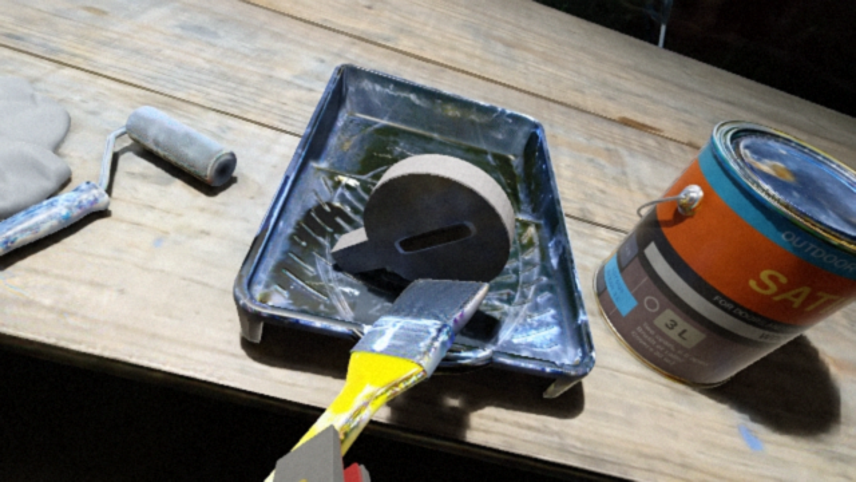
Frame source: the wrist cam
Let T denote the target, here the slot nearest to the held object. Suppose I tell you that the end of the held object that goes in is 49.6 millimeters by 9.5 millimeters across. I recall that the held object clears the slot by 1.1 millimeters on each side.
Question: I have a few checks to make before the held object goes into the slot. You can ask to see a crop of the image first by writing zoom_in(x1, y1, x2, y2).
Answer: zoom_in(280, 112, 650, 482)
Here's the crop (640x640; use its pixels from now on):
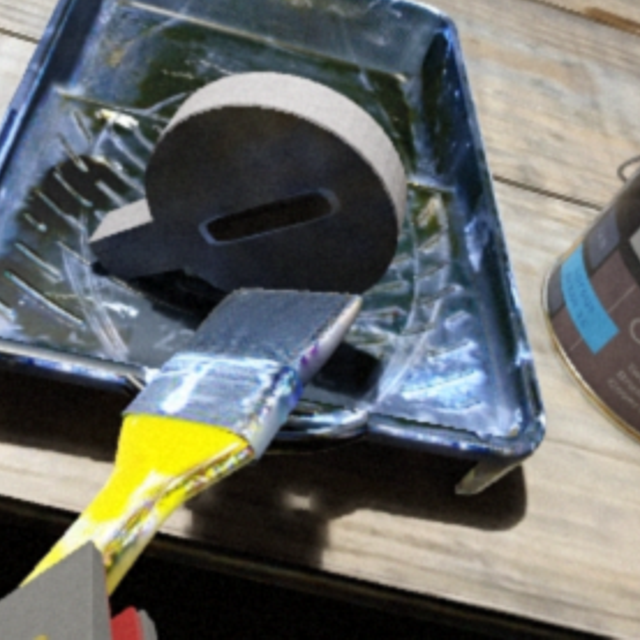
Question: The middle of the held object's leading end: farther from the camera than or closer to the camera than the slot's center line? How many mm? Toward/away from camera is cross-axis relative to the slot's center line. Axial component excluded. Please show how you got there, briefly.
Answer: Leading end at [297, 295], slot at [266, 218]
Gap along the axis ≈ 27.1 mm
Pushed straight in, it lands at [316, 242]
Its miss has a component of 3.5 px farther from the camera
Scale that way ≈ 2.02 px/mm
Offset = 3.5 / 2.02 = 1.7 mm
Final answer: Farther, 1.7 mm
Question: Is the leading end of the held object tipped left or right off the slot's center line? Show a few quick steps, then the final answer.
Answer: Leading end at [297, 295]
50 mm back along its center line: [219, 395]
If it were straight, that would be at [253, 419]
The difference has a component of 40.8 px left
At about 3.5 px/mm, that's 40.8 / 3.5 = 11.7 mm
Its tail end leans asin(11.7 / 50) = 14° that way, so its leading end points right
Final answer: Right
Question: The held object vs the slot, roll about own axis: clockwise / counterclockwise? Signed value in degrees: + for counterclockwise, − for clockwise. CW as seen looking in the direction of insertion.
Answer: -9
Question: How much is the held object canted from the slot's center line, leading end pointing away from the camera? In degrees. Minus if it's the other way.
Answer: 3
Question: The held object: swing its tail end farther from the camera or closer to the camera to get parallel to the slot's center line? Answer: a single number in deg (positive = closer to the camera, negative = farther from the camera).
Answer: -3
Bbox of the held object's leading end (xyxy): [238, 287, 363, 304]
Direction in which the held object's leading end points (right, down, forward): [0.49, -0.50, 0.72]
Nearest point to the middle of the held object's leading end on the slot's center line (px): [243, 269]
